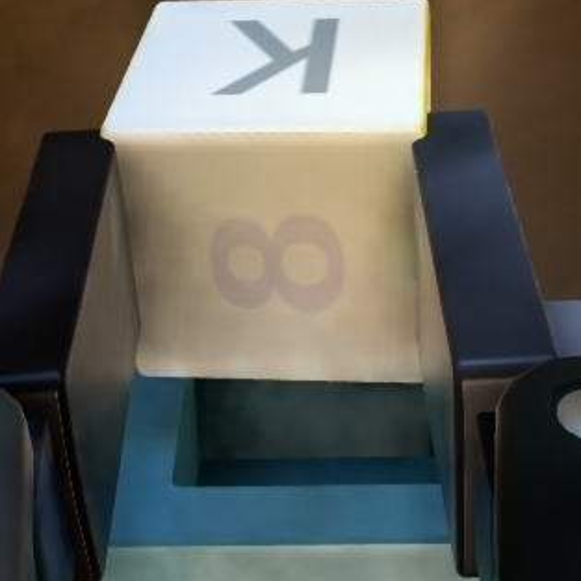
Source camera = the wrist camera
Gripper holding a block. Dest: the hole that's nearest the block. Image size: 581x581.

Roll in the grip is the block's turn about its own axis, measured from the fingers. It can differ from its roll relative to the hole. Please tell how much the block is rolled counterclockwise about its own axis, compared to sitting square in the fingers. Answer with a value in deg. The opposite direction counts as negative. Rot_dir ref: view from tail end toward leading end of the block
-6.2
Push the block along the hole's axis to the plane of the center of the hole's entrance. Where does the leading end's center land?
(297, 405)
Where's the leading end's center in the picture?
(293, 297)
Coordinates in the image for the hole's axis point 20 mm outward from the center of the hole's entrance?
(311, 244)
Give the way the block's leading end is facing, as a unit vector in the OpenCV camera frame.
[0.09, 0.86, 0.49]
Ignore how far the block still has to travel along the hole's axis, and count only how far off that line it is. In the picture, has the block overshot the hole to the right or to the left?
It has overshot to the left.
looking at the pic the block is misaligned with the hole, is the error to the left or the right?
to the left
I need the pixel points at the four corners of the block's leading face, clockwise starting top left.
(182, 223), (432, 224), (430, 388), (135, 380)
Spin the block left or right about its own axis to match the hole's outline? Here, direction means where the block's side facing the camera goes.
Right
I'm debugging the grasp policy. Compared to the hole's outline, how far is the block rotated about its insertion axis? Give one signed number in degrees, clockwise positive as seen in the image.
6.0°
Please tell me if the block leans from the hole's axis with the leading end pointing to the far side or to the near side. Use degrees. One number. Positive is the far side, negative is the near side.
8.0
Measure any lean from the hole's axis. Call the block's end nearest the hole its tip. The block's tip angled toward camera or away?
away
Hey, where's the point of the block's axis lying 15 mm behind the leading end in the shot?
(284, 179)
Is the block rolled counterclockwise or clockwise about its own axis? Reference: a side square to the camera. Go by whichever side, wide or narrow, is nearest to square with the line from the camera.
Clockwise
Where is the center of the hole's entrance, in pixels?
(316, 404)
